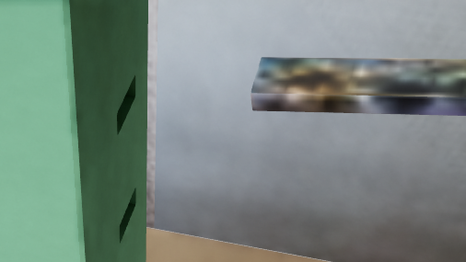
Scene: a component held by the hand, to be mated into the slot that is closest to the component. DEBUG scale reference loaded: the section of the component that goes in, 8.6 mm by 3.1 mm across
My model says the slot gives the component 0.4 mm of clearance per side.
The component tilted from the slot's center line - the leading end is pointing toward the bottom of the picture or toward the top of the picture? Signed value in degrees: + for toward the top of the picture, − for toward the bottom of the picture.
-9

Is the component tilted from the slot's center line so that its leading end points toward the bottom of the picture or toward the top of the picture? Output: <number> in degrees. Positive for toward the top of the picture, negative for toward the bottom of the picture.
-9

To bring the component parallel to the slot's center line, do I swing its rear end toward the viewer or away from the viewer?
away

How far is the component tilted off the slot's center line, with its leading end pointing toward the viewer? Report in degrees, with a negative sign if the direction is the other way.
-7

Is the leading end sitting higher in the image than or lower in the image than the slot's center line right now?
higher

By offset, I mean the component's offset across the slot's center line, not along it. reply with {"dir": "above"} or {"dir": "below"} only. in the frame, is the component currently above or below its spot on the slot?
{"dir": "above"}

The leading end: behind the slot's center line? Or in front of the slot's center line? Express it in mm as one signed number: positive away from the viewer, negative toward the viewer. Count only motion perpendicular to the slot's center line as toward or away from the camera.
+2

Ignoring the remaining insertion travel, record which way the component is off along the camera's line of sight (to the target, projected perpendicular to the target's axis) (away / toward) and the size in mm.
Away, 2 mm
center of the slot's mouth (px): (126, 104)
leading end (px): (256, 83)
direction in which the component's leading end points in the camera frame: [-0.97, -0.08, 0.25]
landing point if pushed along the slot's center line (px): (136, 61)
